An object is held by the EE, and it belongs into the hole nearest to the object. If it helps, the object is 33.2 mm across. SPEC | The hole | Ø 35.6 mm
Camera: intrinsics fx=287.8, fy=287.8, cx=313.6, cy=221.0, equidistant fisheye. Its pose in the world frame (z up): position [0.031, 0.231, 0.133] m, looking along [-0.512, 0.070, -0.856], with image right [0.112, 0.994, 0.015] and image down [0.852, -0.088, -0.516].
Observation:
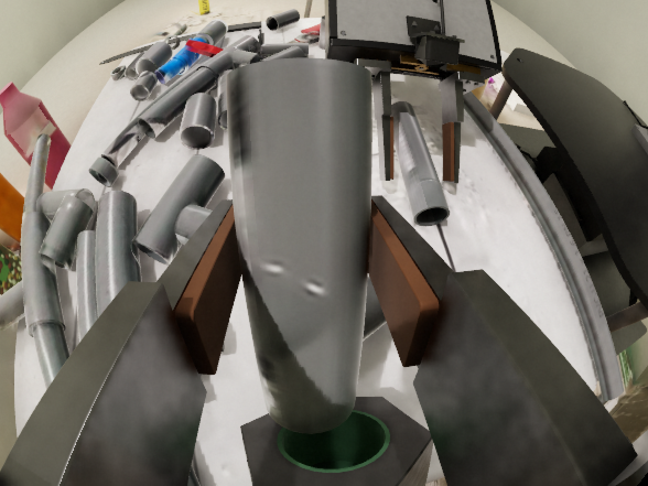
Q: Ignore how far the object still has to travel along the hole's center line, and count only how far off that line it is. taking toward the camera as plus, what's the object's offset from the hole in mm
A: -12 mm
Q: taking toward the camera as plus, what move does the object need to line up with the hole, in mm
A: +12 mm
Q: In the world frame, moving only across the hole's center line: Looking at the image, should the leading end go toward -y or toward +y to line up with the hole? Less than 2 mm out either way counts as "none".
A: +y
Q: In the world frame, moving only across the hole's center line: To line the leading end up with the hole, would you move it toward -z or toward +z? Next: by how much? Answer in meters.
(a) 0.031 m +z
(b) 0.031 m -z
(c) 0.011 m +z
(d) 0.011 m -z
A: c
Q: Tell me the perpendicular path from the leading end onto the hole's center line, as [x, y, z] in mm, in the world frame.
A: [5.6, 6.9, 10.7]
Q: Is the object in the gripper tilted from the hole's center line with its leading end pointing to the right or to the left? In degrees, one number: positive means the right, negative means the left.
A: -1
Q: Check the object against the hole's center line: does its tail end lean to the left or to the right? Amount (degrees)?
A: right, 1 degree
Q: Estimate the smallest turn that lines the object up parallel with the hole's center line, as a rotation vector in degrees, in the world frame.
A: [-1, -23, 0]
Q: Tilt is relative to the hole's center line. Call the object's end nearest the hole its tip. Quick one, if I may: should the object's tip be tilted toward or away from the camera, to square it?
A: Toward
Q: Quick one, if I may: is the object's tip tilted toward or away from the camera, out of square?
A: Away
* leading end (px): (310, 397)
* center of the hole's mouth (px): (333, 436)
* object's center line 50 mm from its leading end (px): (305, 284)
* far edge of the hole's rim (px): (330, 410)
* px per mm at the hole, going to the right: 2.9
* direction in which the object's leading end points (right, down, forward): [0.02, 0.95, 0.31]
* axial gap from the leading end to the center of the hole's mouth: 0.011 m
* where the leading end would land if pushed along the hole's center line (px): (311, 419)
